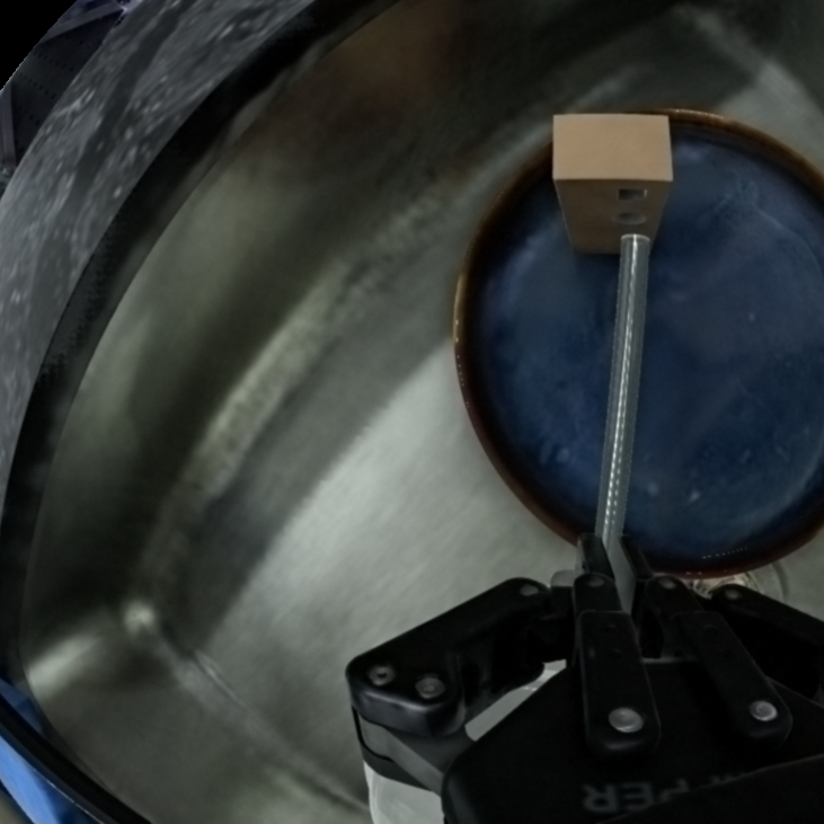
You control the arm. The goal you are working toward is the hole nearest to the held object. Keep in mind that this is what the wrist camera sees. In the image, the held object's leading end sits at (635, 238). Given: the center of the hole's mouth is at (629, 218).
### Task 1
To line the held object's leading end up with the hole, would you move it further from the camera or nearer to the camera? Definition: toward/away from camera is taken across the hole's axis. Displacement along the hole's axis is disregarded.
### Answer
Nearer

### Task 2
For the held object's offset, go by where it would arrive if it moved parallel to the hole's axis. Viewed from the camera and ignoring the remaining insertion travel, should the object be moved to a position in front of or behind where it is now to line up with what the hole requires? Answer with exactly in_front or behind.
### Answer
in_front
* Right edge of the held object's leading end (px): (649, 240)
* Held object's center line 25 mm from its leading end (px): (631, 306)
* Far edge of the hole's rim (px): (629, 224)
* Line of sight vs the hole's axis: 69 degrees
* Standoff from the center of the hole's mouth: 6.9 mm
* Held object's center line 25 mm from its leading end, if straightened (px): (636, 306)
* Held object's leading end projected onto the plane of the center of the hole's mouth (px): (635, 221)
